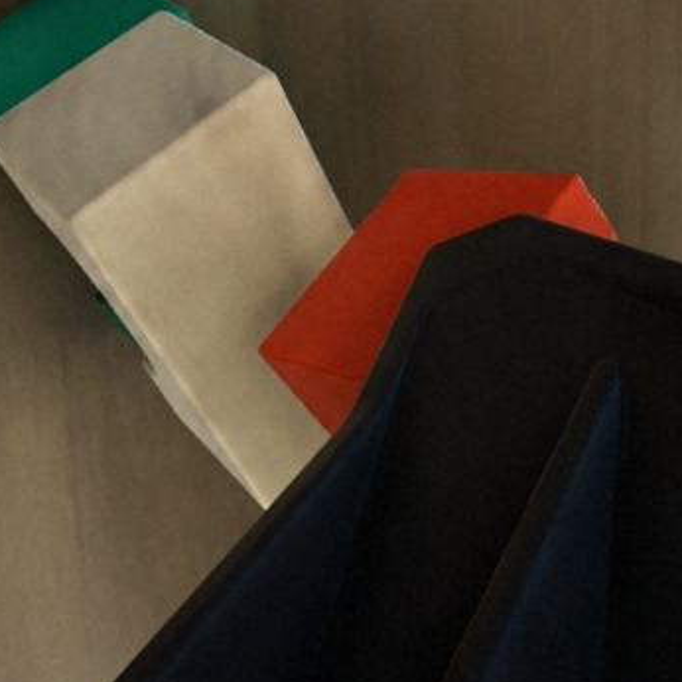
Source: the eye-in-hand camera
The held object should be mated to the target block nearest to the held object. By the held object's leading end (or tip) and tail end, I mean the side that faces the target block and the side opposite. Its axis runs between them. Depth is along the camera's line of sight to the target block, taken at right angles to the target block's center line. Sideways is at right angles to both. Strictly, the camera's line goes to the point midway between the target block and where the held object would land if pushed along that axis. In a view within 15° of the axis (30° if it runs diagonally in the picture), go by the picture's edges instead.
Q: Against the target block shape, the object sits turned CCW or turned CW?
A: CCW
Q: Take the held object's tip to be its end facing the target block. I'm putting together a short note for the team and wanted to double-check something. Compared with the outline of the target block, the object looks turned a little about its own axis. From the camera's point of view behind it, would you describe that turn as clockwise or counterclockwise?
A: Counterclockwise
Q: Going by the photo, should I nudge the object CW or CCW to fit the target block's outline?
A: Nudge it 3° CW.
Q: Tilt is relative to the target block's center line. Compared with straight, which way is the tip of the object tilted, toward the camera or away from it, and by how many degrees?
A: Away from the camera, 13°
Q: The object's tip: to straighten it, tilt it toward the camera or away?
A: Toward, by 13°.
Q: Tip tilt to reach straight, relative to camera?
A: 13° toward the camera.
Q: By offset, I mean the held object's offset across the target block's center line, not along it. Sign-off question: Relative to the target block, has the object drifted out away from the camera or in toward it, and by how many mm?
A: Out away from the camera, 15.0 mm
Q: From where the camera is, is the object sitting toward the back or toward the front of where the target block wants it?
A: back
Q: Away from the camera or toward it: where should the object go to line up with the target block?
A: Toward it
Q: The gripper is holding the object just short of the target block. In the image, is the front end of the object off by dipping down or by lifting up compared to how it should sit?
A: down
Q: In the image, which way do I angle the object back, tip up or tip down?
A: Tip up
